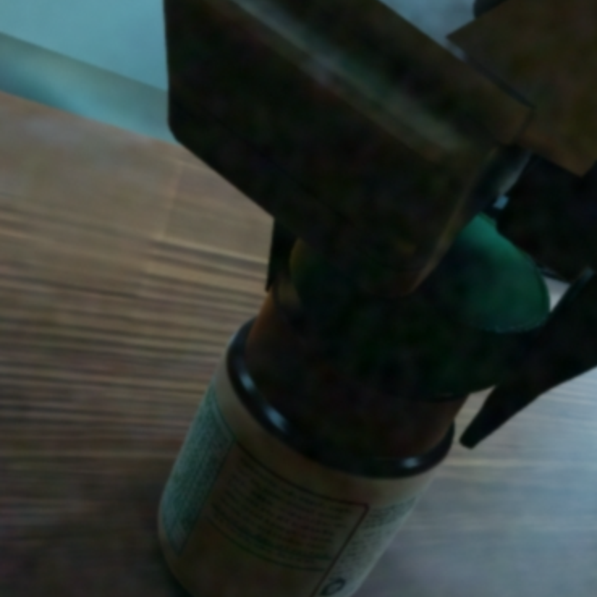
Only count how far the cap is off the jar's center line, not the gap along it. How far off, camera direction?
10 mm too far from the camera.

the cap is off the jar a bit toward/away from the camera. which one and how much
away, 10 mm

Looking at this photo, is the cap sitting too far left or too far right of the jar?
It's sitting too far right.

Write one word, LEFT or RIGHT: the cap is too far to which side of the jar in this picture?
RIGHT

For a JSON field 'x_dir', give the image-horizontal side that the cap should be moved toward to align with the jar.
left

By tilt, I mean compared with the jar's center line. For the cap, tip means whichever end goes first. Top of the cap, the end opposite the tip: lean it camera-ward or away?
Away

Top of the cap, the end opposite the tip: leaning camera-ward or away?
Camera-ward
